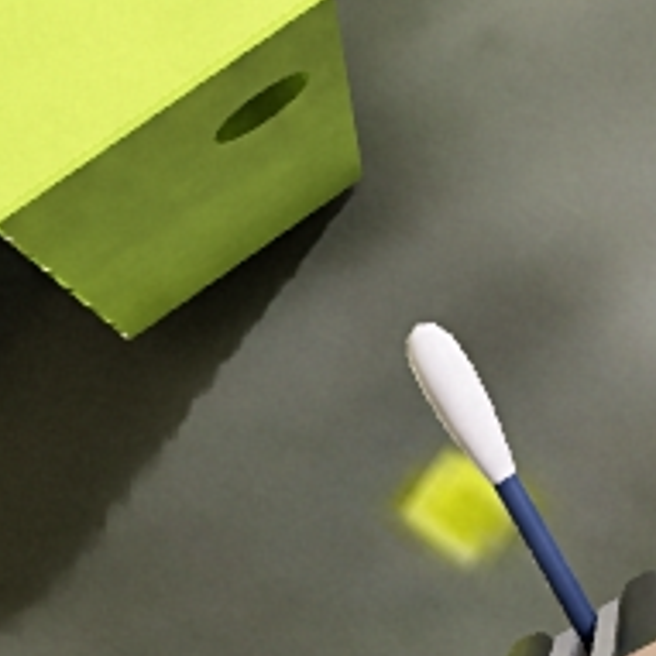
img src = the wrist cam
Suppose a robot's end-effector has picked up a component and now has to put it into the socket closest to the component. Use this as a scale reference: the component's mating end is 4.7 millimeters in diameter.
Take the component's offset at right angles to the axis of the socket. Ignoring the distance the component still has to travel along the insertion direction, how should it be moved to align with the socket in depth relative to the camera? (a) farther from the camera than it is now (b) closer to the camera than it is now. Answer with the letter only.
a
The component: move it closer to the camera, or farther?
Farther
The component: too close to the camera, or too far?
Too close
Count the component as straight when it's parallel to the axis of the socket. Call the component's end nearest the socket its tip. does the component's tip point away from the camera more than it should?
no
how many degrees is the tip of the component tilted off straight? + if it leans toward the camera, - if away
+6°
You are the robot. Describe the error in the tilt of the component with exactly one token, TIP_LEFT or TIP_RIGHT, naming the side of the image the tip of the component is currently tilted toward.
TIP_RIGHT
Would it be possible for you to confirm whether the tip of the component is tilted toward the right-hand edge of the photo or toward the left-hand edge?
It is tilted toward the right-hand edge.
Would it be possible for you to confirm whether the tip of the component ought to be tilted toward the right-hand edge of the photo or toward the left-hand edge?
It ought to be tilted toward the left-hand edge.
